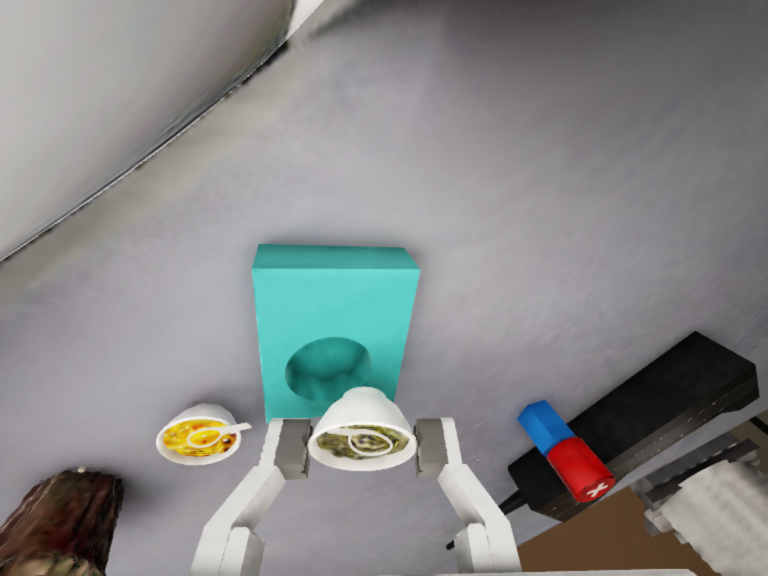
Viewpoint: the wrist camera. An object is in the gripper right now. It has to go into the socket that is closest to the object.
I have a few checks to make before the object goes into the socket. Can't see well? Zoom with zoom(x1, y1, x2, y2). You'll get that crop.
zoom(250, 270, 480, 500)
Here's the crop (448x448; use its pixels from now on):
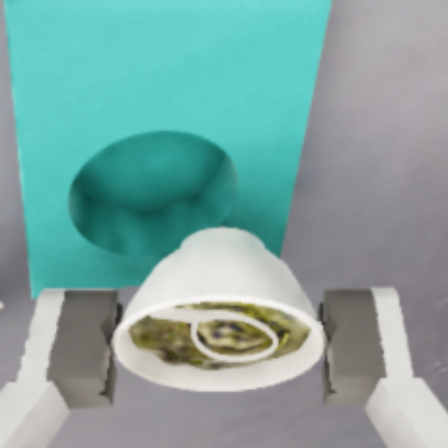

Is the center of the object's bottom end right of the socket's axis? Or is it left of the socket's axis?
right

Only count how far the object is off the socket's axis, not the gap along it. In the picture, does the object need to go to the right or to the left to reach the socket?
It needs to go to the left.

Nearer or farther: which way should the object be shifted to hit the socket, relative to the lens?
Nearer

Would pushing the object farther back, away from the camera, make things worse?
Yes

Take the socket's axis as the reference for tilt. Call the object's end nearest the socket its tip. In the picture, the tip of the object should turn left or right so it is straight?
left

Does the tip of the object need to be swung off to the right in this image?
No.

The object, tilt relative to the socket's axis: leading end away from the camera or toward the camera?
toward

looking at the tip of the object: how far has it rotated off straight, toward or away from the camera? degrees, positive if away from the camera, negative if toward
-8°
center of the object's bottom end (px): (222, 251)
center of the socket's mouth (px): (156, 197)
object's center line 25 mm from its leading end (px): (219, 368)
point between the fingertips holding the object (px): (221, 293)
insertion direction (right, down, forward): [-0.24, -0.49, 0.84]
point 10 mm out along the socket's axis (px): (160, 227)
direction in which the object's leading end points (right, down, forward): [-0.02, -0.64, 0.77]
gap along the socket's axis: 19.5 mm
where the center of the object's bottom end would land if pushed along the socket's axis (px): (208, 190)
